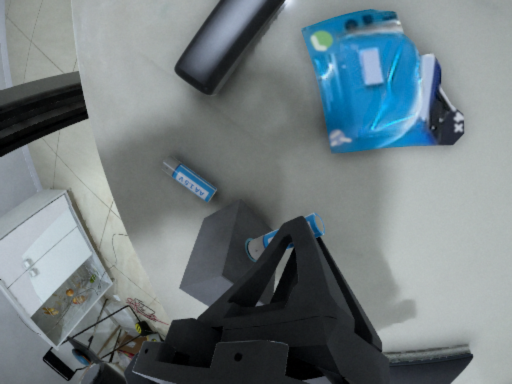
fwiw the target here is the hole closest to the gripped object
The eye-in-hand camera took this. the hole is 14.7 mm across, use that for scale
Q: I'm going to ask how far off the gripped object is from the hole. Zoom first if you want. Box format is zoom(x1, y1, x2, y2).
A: zoom(180, 190, 280, 290)
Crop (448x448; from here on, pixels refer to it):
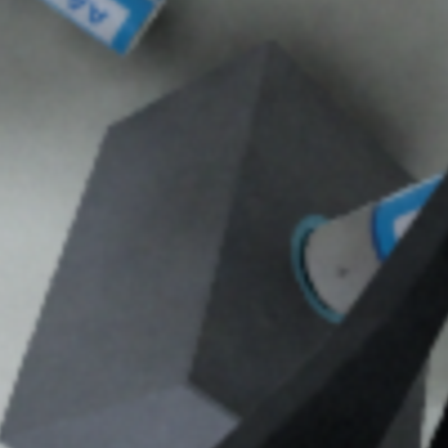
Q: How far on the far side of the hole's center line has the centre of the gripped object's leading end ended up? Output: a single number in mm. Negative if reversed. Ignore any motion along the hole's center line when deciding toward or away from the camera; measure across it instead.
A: -9.4
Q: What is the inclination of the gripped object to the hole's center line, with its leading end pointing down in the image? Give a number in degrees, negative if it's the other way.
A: 0
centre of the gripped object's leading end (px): (329, 273)
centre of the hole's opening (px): (329, 269)
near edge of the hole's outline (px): (304, 279)
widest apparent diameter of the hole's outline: 92 px
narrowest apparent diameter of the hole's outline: 52 px
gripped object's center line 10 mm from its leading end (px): (382, 252)
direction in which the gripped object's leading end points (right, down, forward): [-0.76, 0.42, 0.49]
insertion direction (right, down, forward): [-0.77, 0.42, 0.47]
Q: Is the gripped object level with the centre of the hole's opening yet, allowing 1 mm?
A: no
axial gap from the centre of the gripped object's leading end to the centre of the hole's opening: 6.1 mm
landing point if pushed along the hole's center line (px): (298, 285)
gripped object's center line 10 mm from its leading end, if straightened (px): (383, 252)
